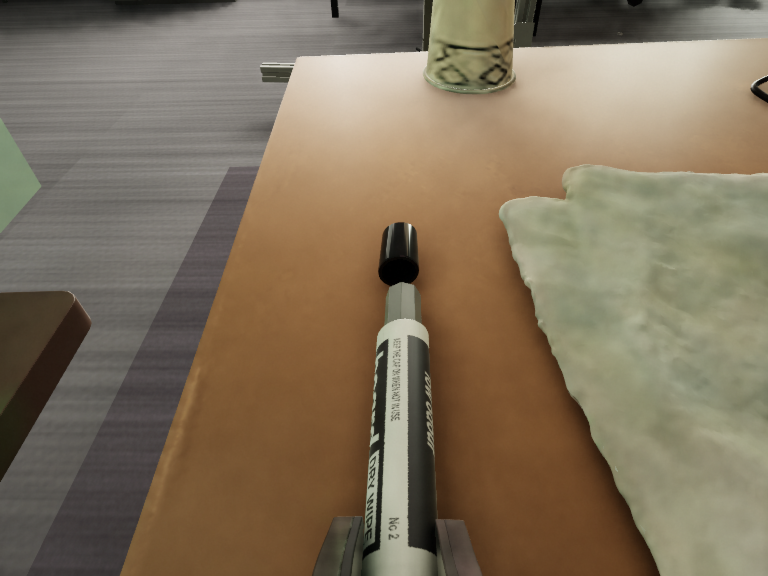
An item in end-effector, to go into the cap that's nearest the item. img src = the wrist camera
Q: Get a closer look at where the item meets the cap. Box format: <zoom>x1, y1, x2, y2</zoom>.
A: <zoom>310, 200, 480, 370</zoom>
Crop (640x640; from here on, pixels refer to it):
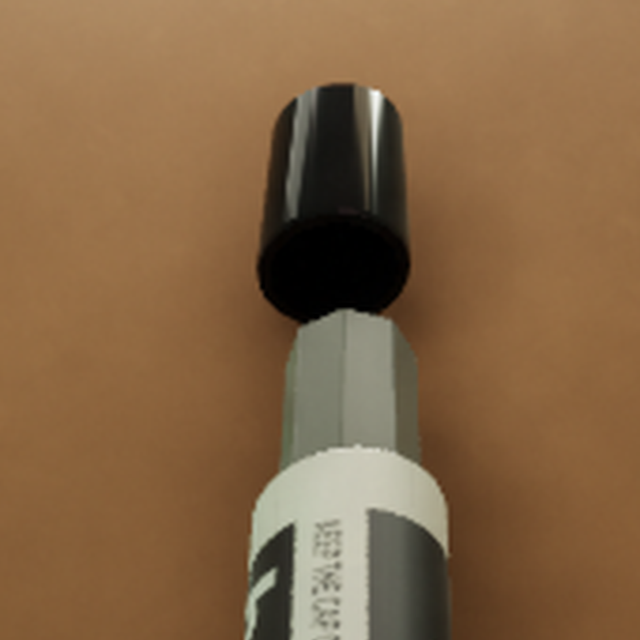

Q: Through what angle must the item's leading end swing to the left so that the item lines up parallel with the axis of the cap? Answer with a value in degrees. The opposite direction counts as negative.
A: 0

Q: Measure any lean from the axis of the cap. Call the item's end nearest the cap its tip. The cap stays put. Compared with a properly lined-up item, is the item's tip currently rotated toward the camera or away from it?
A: The tip is rotated 8° away from the camera.

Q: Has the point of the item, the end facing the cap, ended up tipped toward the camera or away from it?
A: Away from it

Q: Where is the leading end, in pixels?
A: (350, 361)

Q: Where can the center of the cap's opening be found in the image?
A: (333, 271)

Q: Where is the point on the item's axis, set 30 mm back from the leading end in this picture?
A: (348, 558)

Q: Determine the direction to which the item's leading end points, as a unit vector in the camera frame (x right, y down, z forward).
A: [0.04, -0.59, 0.81]

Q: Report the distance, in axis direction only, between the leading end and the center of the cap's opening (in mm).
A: 14.3 mm

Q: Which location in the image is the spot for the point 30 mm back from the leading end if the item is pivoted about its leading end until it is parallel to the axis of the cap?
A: (347, 588)

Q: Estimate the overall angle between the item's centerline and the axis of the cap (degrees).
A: 8°
